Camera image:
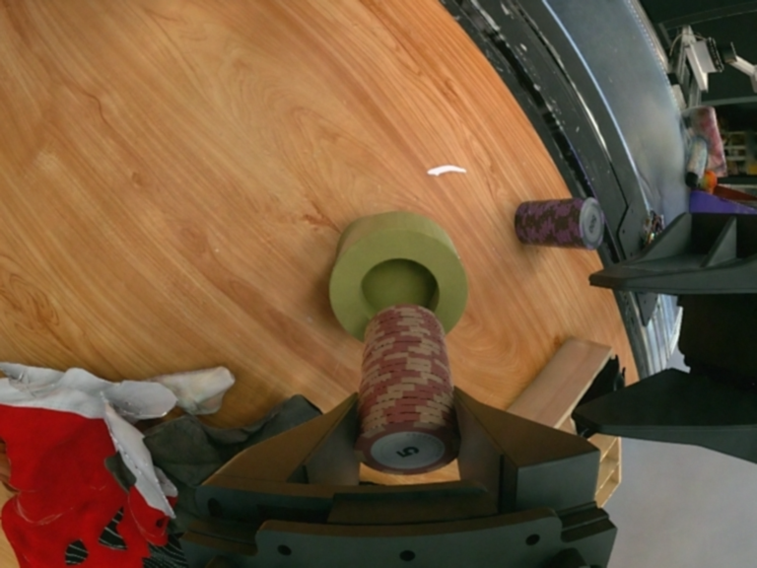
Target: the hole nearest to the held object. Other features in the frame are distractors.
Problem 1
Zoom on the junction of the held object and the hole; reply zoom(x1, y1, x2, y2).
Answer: zoom(240, 200, 560, 520)
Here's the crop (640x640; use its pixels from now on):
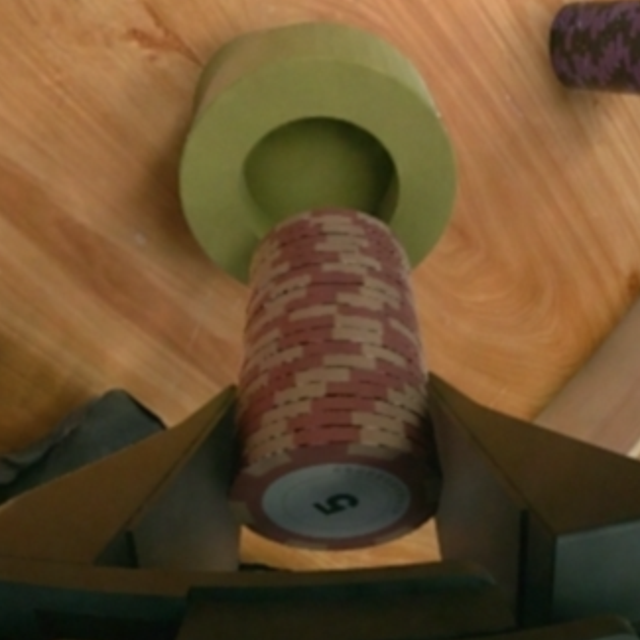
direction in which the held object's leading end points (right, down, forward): [0.04, -0.52, 0.86]
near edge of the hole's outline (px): (315, 116)
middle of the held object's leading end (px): (329, 272)
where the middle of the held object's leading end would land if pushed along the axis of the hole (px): (328, 248)
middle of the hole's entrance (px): (318, 192)
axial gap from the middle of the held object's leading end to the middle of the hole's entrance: 10.9 mm
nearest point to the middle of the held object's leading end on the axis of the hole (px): (319, 214)

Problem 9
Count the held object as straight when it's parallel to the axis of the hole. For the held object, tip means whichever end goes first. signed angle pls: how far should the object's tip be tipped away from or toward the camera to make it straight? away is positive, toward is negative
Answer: +5°

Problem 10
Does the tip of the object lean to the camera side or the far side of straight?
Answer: It leans to the camera side, by 5°.

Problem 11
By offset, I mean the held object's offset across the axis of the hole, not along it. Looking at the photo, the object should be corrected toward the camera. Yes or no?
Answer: Yes
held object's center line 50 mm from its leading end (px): (334, 434)
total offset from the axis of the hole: 16.9 mm
